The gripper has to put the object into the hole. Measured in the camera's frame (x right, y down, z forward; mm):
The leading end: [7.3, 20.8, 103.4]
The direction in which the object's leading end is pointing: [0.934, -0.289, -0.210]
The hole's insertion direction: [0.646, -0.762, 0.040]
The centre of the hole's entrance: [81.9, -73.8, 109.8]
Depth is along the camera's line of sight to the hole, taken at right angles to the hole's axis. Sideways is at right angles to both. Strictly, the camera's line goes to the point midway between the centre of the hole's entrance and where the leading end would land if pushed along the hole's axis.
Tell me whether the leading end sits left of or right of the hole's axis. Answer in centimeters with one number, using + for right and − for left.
0.4
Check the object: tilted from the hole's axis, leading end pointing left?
no
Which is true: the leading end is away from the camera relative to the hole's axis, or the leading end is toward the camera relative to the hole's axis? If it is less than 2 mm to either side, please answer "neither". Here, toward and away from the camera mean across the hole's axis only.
neither
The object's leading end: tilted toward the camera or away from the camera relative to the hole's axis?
toward
